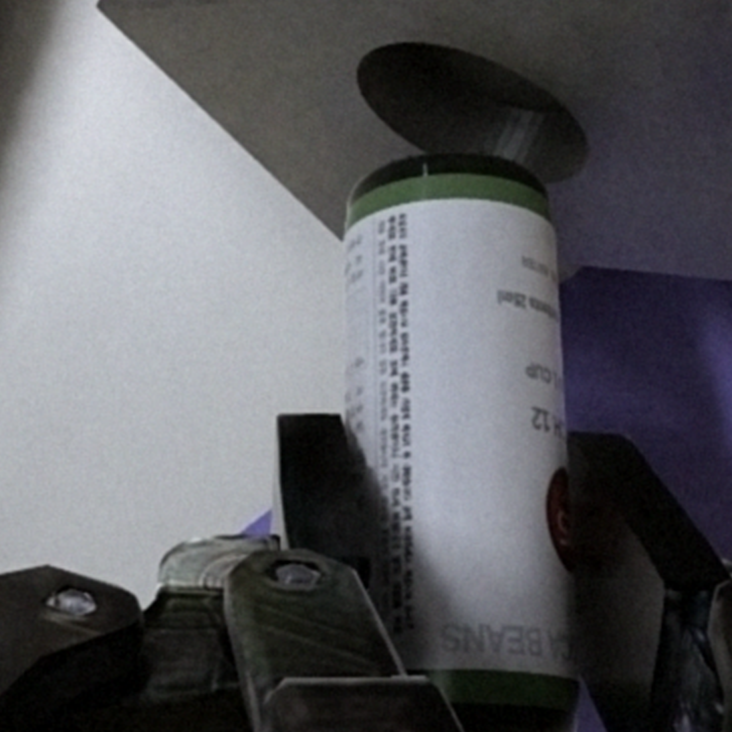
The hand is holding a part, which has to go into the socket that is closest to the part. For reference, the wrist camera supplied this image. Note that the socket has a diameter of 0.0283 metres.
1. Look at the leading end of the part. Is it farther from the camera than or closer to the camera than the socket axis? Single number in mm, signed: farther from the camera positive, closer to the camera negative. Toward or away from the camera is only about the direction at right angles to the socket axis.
6
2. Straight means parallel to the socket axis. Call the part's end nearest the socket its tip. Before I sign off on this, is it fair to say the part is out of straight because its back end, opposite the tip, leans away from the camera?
No
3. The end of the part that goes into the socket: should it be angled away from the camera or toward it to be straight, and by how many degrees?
Toward the camera, 4.0°
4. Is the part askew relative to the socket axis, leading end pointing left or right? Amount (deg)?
Left, 23.7°
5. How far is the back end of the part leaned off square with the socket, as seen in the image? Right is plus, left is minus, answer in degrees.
23.7°
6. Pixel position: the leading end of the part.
(446, 187)
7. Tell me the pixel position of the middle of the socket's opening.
(470, 117)
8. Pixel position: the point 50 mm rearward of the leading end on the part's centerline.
(458, 617)
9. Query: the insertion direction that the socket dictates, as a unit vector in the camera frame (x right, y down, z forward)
[0.43, -0.86, 0.25]
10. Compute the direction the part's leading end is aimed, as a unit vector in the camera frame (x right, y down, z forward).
[0.03, -0.94, 0.34]
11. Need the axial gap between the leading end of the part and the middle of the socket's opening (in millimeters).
7 mm
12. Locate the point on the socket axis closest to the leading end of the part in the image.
(447, 165)
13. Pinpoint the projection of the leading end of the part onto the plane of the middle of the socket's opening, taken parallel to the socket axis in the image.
(468, 139)
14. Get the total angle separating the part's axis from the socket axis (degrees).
24.0°
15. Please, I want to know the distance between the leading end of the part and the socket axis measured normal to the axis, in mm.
6 mm
